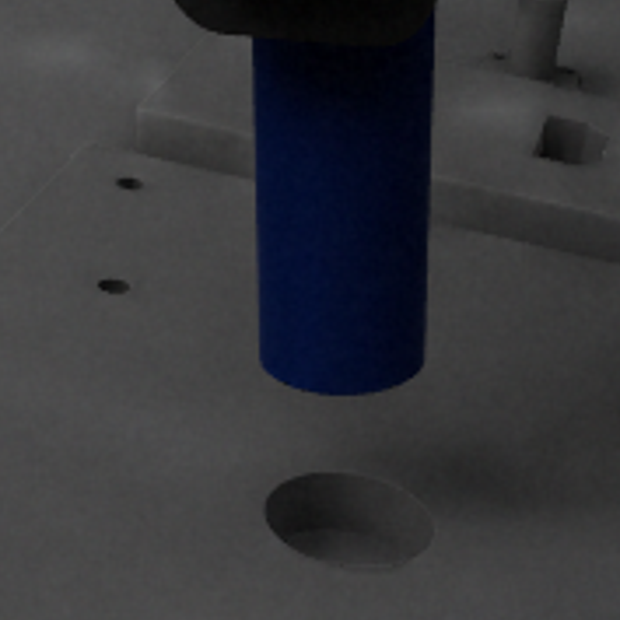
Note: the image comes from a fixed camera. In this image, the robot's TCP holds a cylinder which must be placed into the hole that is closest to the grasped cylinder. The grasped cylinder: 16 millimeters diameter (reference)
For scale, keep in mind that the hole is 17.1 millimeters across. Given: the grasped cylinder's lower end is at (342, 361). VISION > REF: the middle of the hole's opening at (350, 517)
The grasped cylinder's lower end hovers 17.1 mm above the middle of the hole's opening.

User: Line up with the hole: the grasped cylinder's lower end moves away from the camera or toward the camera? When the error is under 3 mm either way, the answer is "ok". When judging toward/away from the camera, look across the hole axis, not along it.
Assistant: ok

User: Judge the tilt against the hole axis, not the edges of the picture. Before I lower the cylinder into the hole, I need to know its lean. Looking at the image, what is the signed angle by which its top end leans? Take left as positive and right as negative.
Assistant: 8°

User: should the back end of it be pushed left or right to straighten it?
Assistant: right

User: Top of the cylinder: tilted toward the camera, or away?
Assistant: Away

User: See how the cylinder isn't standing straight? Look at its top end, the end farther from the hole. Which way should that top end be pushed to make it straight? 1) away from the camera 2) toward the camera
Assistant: 2
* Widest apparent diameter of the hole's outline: 169 px
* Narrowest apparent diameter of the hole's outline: 91 px
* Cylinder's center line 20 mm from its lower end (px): (343, 161)
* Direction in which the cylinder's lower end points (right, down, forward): [-0.03, 0.85, 0.53]
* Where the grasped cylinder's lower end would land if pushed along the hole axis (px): (319, 508)
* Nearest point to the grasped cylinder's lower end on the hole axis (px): (374, 370)
